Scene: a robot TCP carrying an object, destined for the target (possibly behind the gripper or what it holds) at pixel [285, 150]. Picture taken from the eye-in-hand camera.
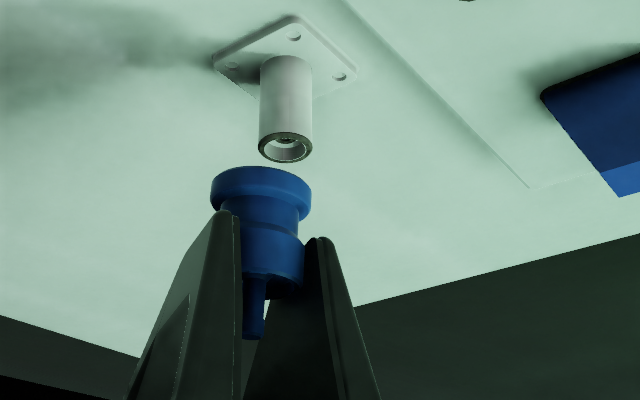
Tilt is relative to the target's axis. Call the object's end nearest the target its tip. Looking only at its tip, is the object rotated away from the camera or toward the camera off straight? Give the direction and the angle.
Toward the camera, 4.0°
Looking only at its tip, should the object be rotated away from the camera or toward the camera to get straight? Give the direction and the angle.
Away from the camera, 4.0°
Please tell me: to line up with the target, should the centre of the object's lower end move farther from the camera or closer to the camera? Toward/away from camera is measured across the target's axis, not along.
farther
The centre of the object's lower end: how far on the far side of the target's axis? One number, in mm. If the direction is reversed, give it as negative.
-2.7
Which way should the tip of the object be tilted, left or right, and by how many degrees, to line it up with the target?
Left, 3.0 degrees
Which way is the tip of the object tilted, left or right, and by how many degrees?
Right, 3.0 degrees
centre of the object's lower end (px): [262, 186]
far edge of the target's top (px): [284, 164]
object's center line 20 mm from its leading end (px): [250, 321]
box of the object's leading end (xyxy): [211, 163, 311, 207]
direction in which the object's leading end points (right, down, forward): [0.04, -0.91, 0.42]
